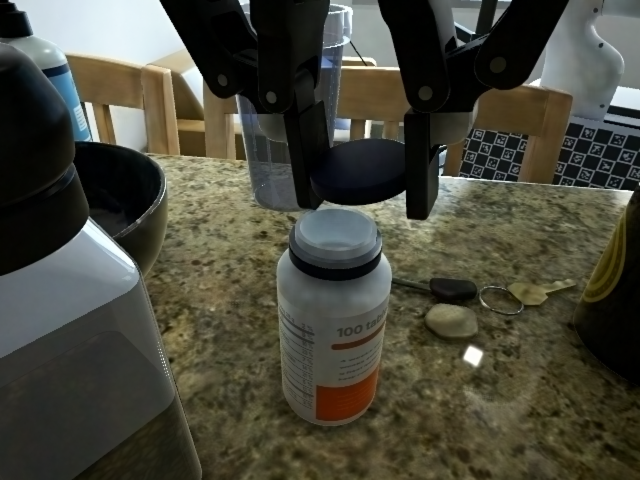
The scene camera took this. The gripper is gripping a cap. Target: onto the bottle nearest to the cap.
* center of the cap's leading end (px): (363,176)
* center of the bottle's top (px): (336,226)
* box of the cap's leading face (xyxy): [311, 151, 416, 206]
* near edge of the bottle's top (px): (333,250)
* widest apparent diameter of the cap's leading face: 105 px
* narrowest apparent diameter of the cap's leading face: 52 px
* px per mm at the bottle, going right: 2.5
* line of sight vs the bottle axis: 57.7°
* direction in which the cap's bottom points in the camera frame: [0.18, 0.78, 0.60]
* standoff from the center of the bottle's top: 22.7 mm
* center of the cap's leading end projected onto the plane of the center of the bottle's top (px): (358,228)
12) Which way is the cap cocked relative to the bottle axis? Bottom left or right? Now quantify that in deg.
right, 10.6°
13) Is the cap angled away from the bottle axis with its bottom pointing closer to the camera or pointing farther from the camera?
farther
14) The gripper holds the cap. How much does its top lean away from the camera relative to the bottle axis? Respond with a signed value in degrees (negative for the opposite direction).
-4.6
